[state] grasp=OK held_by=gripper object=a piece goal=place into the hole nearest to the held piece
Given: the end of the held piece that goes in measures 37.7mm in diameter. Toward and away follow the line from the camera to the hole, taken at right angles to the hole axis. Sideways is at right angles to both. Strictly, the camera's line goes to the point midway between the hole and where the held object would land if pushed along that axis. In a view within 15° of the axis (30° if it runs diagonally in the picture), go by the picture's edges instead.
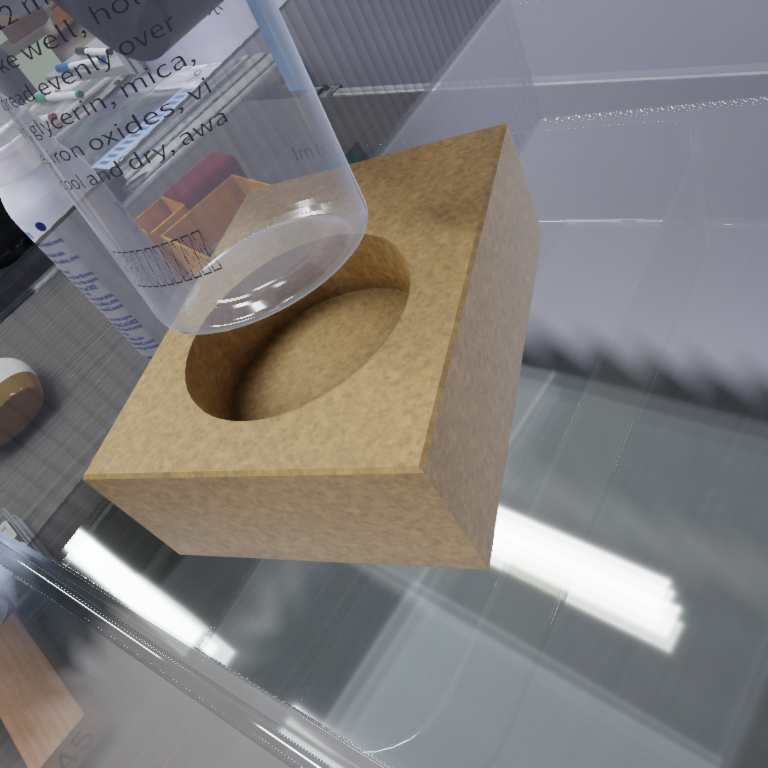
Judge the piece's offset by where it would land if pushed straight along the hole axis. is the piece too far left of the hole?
no

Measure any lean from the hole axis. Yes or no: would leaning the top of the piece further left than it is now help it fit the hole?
yes

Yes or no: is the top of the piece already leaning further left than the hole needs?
no

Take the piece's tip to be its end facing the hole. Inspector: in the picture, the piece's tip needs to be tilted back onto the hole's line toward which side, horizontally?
Right

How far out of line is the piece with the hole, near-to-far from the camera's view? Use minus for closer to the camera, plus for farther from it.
+1 mm

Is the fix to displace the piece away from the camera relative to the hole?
No

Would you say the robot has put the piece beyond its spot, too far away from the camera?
Yes

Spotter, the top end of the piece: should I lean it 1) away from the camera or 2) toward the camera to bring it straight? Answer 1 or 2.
2

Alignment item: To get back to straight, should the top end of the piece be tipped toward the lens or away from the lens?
The top end should be tipped 6° toward the lens.

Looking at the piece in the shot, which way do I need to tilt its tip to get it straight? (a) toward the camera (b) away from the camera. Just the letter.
b
